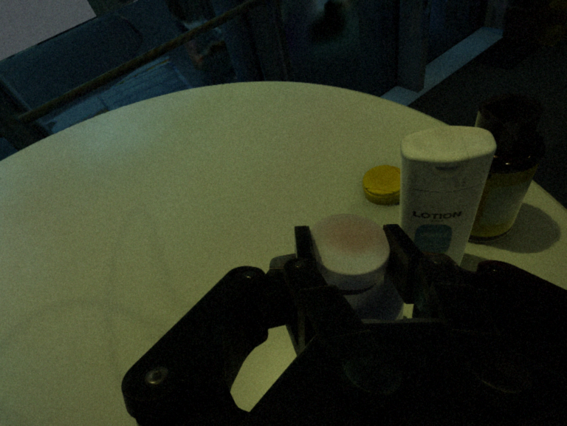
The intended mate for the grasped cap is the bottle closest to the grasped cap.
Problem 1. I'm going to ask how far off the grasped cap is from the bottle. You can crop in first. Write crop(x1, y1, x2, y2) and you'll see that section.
crop(280, 210, 400, 330)
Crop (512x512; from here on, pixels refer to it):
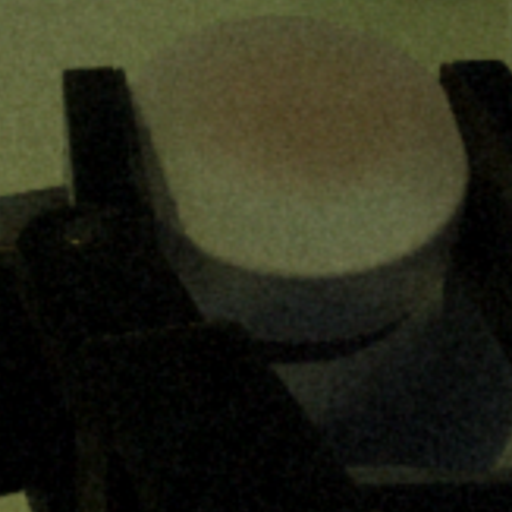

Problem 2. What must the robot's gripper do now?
Tilt the grasped cap's rear end 11 degrees left and 6 degrees toward the camera, pivoting on its lower end. Then guide it straight on.

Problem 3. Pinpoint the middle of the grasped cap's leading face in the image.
(282, 201)

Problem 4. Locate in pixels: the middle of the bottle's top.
(291, 233)

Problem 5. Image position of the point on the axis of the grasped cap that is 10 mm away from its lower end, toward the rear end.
(290, 144)

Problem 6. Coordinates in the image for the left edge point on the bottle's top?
(150, 253)

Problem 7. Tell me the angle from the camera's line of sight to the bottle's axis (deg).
32

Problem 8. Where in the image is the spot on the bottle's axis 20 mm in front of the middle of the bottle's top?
(275, 136)

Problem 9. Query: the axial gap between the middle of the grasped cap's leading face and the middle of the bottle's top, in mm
7

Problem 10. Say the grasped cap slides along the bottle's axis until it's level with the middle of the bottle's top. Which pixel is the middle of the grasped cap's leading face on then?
(288, 232)

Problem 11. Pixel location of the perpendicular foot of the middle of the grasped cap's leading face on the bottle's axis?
(286, 202)

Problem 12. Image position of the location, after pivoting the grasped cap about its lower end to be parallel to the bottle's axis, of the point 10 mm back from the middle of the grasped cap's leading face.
(274, 152)
